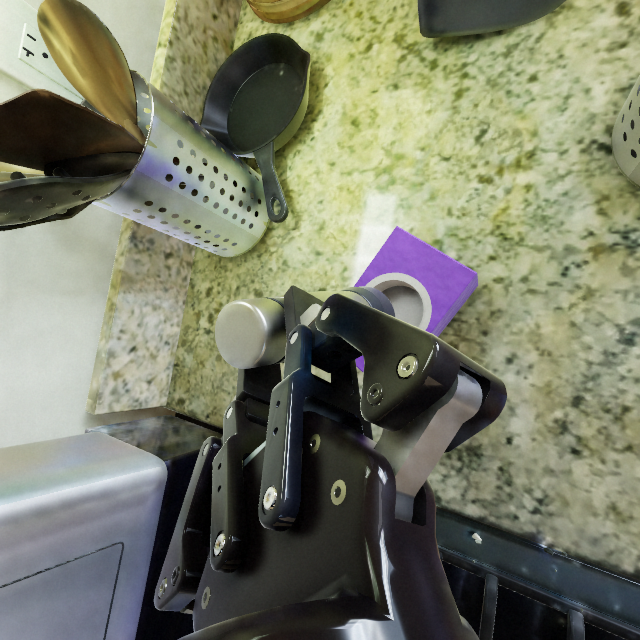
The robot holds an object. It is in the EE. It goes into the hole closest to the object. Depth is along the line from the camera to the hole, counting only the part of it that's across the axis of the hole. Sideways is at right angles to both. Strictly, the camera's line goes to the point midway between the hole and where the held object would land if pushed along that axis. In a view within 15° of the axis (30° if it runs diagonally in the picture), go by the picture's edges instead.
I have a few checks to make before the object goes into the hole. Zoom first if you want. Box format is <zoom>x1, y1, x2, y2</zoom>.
<zoom>200, 160, 470, 430</zoom>
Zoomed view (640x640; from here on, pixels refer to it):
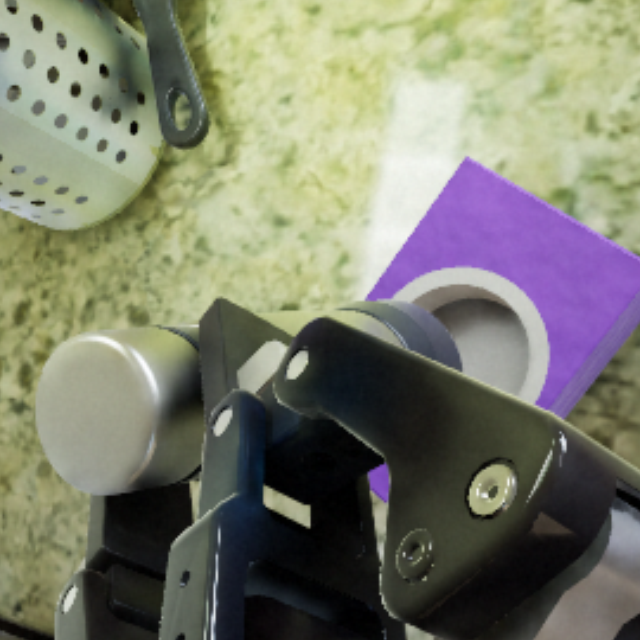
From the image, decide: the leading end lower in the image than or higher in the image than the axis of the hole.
lower
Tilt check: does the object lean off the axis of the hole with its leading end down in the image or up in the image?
up
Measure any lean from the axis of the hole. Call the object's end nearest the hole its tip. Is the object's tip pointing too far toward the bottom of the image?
No
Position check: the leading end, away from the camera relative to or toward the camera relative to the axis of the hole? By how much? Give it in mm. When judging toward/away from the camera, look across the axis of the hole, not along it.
4.1 mm away
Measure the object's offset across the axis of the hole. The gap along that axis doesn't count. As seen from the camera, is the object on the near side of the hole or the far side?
far
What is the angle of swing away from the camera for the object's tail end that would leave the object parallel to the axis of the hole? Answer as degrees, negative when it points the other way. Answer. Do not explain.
0
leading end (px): [389, 378]
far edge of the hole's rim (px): [390, 328]
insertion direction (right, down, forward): [0.43, 0.11, 0.90]
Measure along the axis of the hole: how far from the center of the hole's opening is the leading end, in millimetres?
Unclear from this far: probably 33 to 65 mm. A closer look would settle it.
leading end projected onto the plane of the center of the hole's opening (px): [425, 391]
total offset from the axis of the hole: 16.9 mm
